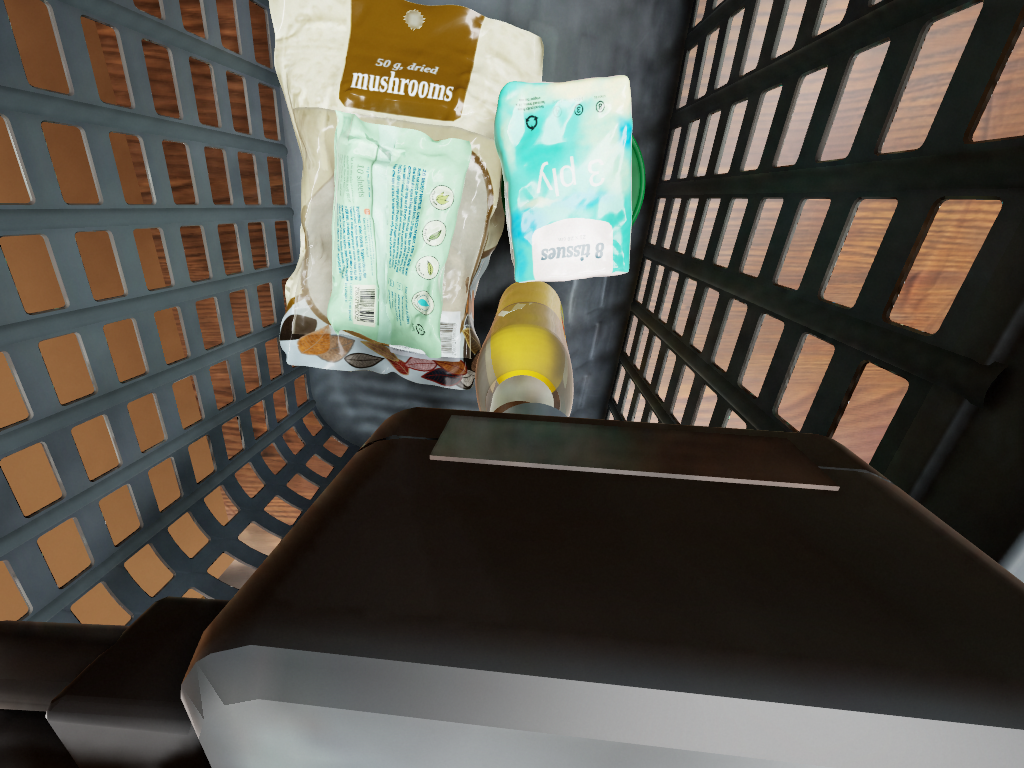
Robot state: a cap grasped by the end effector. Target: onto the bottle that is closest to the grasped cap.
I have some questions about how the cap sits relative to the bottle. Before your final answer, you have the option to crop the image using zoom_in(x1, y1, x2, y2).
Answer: zoom_in(450, 340, 620, 510)
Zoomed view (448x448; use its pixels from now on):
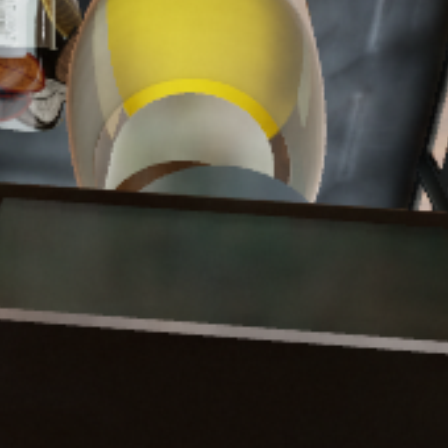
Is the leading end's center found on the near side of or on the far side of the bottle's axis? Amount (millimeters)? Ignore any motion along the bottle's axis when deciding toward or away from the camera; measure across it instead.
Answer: near side, 2 mm
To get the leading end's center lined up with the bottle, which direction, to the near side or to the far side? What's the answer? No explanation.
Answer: far side
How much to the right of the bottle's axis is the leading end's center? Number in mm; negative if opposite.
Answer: +5
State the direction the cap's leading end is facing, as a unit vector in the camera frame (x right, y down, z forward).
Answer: [0.06, -0.40, 0.91]
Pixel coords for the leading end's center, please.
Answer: (218, 271)
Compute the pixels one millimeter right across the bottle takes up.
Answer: 6.8
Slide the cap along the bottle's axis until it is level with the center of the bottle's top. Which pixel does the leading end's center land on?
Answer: (220, 231)
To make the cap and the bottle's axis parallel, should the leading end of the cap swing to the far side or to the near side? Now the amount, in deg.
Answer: 0°
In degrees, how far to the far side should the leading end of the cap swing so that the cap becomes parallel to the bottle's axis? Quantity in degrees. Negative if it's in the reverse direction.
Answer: 0
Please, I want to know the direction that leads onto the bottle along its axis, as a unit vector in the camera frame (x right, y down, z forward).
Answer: [0.07, -0.40, 0.92]
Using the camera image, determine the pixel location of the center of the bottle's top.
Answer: (184, 243)
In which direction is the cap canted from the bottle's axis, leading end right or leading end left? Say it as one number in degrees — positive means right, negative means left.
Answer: -1
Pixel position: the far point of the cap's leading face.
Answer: (210, 368)
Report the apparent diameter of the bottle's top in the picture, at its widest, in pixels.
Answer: 180 px
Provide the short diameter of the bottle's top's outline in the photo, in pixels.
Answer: 156 px
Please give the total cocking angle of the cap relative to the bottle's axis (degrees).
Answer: 1°
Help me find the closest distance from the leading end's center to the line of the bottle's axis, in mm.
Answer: 6 mm
